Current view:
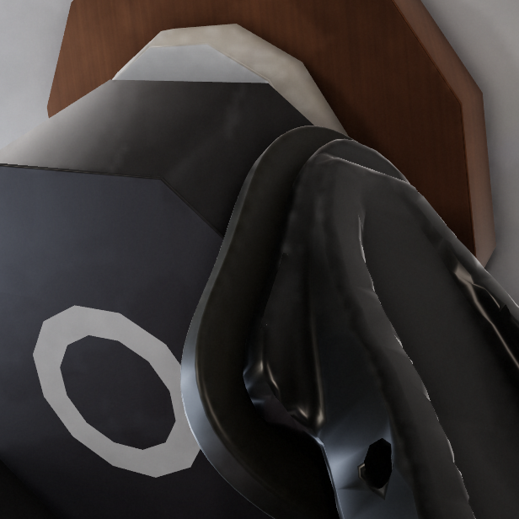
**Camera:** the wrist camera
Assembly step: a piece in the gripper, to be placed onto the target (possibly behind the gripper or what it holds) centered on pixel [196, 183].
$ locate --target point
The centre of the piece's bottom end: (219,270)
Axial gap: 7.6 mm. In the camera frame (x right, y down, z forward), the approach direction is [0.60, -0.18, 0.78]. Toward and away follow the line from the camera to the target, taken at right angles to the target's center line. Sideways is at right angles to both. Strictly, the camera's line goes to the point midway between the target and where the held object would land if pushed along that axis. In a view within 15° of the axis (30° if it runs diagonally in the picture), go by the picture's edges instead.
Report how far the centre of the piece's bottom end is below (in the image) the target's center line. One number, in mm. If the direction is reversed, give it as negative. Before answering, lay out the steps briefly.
Leading end at (219,270), target at (196,183)
Gap along the axis ≈ 7.6 mm
Pushed straight on, it lands at (248,253)
Its miss has a component of 86.0 px down in the image
Scale that way ≈ 6.44 px/mm
Offset = 86.0 / 6.44 = 13.4 mm
Answer: 13.4

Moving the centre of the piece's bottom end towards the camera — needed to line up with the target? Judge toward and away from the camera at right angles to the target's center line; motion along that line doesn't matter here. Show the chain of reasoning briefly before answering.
Leading end at (219,270), target at (196,183)
Gap along the axis ≈ 7.6 mm
Pushed straight on, it lands at (248,253)
Its miss has a component of 16.5 px towards the camera
Scale that way ≈ 4.74 px/mm
Offset = 16.5 / 4.74 = 3.5 mm
Answer: No

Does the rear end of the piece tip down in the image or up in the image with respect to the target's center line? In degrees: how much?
Down, 13 degrees

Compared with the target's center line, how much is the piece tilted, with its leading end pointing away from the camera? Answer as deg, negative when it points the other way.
3
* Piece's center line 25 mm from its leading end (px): (129,377)
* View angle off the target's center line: 43 degrees
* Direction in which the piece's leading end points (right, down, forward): [0.45, -0.36, 0.82]
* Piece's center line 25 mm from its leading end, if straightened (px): (98,340)
